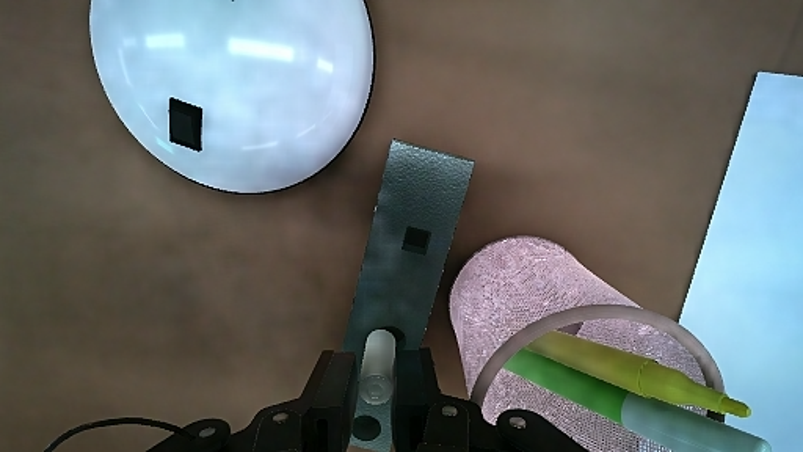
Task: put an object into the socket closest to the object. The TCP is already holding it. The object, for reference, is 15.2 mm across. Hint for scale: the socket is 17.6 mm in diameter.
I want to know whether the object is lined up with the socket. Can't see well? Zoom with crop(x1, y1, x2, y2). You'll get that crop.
crop(280, 250, 440, 410)
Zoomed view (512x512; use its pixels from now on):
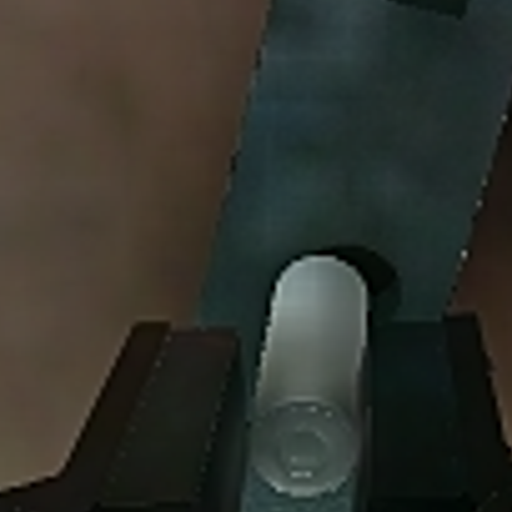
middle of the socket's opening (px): (347,292)
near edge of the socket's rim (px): (353,244)
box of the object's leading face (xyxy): [275, 254, 367, 338]
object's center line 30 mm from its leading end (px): (308,410)
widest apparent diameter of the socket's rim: 106 px
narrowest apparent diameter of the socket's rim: 95 px
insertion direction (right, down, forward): [0.03, -0.24, 0.97]
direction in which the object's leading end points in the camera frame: [0.01, -0.22, 0.97]
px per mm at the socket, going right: 6.0
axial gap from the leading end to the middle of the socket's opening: 2.6 mm
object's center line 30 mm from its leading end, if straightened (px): (304,412)
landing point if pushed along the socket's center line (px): (322,288)
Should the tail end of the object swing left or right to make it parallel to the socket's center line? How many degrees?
left, 1°
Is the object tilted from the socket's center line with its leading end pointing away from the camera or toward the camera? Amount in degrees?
away, 1°
